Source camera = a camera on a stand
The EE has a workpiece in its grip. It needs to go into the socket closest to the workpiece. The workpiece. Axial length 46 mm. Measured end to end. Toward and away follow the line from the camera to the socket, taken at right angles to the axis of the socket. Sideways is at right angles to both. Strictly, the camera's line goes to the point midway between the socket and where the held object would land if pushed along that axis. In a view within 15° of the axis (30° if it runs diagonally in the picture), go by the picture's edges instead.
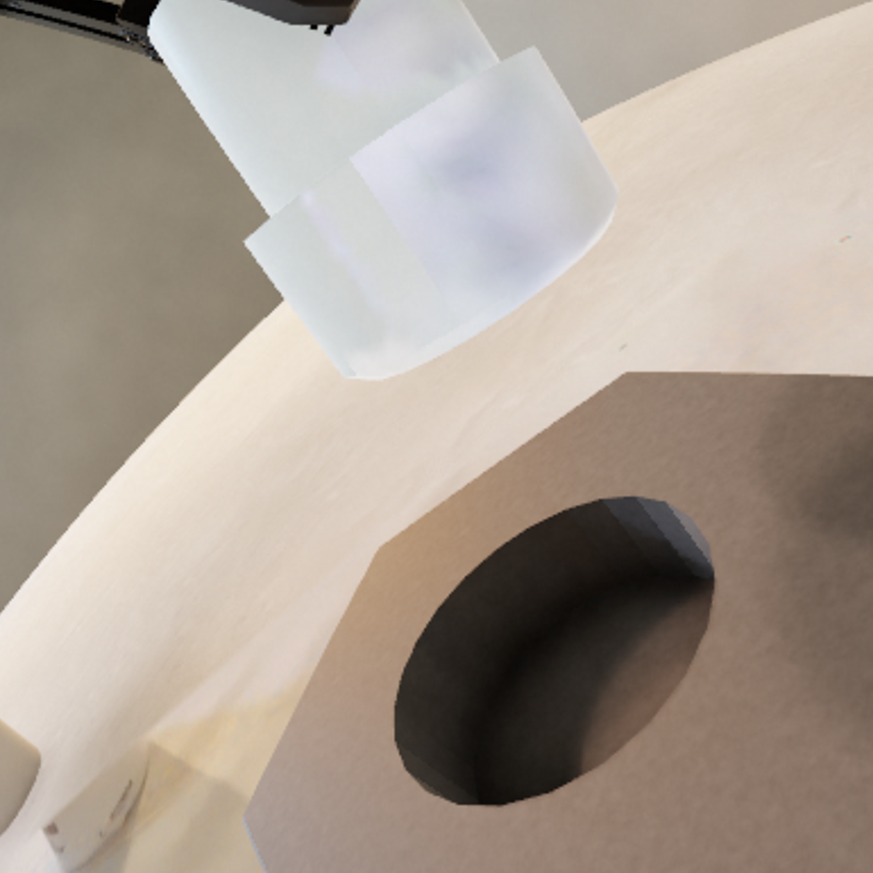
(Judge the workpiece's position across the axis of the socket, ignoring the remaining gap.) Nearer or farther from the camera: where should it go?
nearer

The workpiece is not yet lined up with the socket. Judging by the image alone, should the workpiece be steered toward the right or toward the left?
Toward the left

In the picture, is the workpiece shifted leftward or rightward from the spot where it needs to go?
It's shifted rightward.

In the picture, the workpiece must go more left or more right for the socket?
More left

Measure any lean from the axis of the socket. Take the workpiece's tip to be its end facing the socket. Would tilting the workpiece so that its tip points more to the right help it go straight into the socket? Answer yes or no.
yes

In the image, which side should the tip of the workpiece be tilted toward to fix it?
Right

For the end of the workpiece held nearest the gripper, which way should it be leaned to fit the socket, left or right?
left
